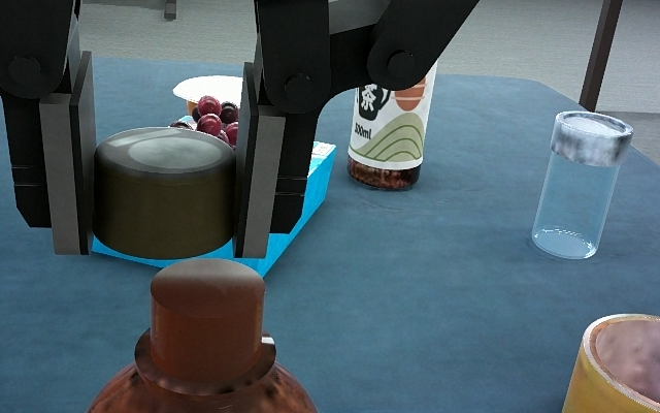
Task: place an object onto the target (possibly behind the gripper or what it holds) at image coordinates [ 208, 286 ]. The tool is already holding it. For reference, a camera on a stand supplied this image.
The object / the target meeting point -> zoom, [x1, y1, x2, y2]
[0, 70, 300, 370]
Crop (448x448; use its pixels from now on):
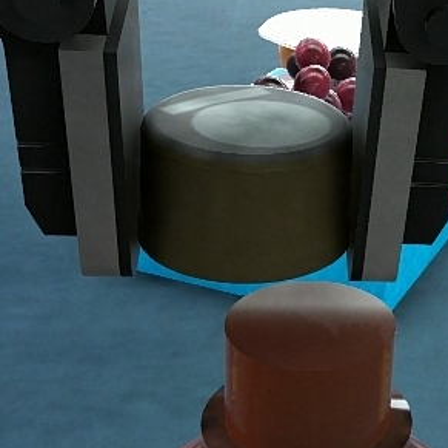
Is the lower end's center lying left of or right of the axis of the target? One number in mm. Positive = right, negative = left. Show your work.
Lower end at (246, 232), target at (311, 322)
Gap along the axis ≈ 11.1 mm
Pushed straight on, it lands at (246, 298)
Its miss has a component of 65.3 px left
Scale that way ≈ 6.81 px/mm
Offset = 65.3 / 6.81 = 9.6 mm
Answer: -9.6
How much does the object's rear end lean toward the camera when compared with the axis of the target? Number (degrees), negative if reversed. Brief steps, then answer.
If it were straight, the object would be seen about 63° from end-on
It's seen about 63° from end-on
Its rear end leans 63 - 63 = 0°
Answer: 0
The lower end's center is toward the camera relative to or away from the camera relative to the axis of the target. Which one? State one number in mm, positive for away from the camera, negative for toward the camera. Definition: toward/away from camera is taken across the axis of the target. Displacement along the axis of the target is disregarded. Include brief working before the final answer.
Lower end at (246, 232), target at (311, 322)
Gap along the axis ≈ 11.1 mm
Pushed straight on, it lands at (246, 298)
Its miss has a component of 24.9 px away from the camera
Scale that way ≈ 3.5 px/mm
Offset = 24.9 / 3.5 = 7.1 mm
Answer: 7.1
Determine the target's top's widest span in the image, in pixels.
173 px
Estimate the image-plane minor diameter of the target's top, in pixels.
91 px
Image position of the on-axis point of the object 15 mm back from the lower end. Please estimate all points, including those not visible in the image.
(248, 138)
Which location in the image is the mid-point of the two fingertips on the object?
(246, 207)
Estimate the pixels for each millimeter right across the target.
6.9
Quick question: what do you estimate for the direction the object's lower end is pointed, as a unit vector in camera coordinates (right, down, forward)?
[-0.11, 0.90, 0.42]
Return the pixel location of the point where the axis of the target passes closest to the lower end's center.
(313, 256)
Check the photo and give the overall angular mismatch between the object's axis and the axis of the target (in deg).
1°
